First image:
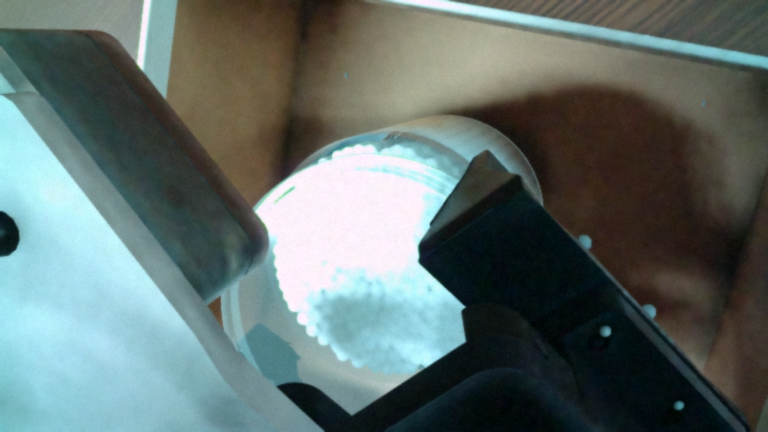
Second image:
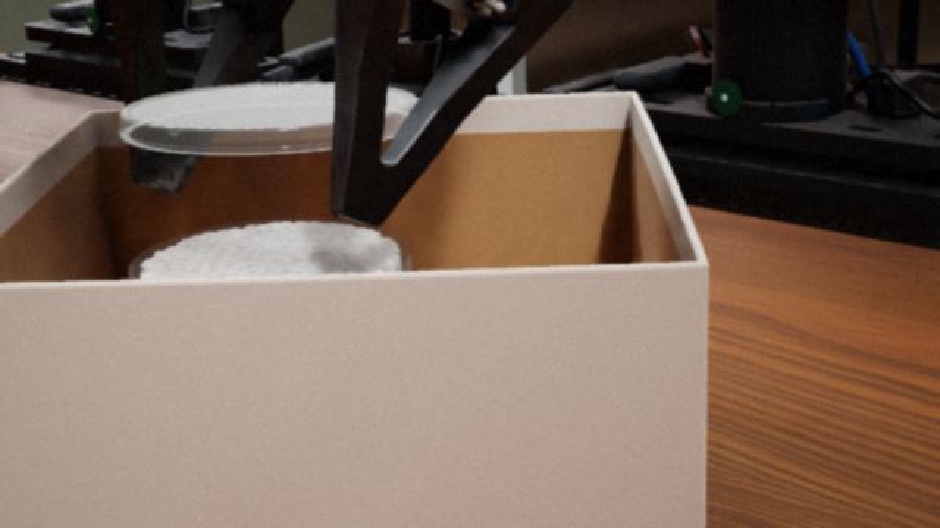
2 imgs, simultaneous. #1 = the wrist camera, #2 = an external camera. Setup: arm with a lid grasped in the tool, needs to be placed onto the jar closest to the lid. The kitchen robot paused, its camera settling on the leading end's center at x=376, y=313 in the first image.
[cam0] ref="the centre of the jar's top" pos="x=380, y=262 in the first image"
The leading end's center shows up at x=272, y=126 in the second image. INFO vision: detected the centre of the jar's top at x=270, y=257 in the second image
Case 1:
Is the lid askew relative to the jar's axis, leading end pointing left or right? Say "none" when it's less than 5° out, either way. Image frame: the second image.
none
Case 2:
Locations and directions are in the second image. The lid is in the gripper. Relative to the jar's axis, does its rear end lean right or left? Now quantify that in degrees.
right, 1°
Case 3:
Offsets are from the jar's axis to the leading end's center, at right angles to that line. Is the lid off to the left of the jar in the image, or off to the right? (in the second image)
It's off to the right.
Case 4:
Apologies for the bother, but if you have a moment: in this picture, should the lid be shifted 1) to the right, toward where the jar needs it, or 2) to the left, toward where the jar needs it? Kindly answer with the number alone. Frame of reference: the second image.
2
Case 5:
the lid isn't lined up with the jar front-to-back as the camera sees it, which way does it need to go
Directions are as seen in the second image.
forward, toward the camera
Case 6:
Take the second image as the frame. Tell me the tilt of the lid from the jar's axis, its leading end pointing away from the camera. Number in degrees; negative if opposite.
-3
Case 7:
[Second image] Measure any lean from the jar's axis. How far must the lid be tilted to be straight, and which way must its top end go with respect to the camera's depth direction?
3 degrees, top end toward the camera
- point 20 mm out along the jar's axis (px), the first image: x=356, y=281
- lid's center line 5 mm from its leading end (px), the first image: x=370, y=320
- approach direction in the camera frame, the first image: [0.32, -0.20, 0.93]
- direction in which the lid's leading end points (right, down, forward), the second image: [0.02, 0.97, 0.26]
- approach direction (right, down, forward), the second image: [0.04, 0.95, 0.31]
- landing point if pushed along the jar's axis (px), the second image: x=281, y=245
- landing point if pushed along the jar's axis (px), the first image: x=414, y=277
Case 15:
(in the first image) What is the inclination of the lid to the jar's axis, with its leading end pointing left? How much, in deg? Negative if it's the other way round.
3
